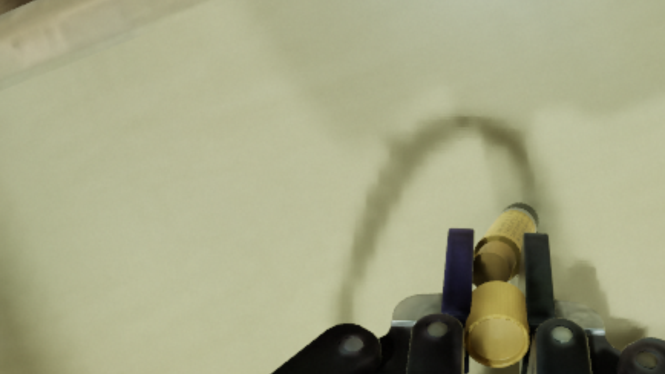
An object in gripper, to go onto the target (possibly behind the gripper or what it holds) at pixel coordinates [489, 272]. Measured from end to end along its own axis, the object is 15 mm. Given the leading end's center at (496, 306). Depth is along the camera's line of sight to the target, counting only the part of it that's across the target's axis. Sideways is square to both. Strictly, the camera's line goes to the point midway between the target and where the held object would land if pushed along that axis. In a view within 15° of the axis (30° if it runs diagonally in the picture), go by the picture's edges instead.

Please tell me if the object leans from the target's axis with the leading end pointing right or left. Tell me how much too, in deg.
14 deg left
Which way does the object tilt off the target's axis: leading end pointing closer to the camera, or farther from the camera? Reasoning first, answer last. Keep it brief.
Leading end at (496, 306)
10 mm back along its center line: (496, 329)
If it were straight, that would be at (490, 320)
The difference has a component of 5.3 px farther from the camera
At about 3.85 px/mm, that's 5.3 / 3.85 = 1.4 mm
Its back end leans asin(1.4 / 10) = 8° that way, so its leading end points closer to the camera
So: closer
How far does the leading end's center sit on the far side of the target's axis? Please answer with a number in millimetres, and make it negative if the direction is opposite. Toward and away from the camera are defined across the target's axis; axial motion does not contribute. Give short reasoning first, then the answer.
Leading end at (496, 306), target at (489, 272)
Gap along the axis ≈ 16.3 mm
Pushed straight on, it lands at (506, 286)
Its miss has a component of 3.6 px farther from the camera
Scale that way ≈ 3.39 px/mm
Offset = 3.6 / 3.39 = 1.1 mm
So: 1.1
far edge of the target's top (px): (479, 289)
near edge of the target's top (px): (498, 254)
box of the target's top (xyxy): [468, 252, 509, 291]
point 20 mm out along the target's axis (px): (474, 295)
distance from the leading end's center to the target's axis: 6.2 mm
